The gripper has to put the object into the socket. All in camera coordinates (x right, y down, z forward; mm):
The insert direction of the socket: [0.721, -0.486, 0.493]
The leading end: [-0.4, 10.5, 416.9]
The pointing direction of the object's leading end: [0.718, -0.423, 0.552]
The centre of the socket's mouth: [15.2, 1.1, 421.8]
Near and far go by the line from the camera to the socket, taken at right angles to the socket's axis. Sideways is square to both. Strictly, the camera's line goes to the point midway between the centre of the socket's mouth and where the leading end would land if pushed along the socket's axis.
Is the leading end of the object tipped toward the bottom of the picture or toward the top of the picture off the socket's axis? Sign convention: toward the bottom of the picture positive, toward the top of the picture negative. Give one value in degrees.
3
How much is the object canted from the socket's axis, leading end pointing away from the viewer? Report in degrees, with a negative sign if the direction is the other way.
4
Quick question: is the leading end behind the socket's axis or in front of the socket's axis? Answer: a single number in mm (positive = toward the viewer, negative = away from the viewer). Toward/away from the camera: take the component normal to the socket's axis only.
-4.6
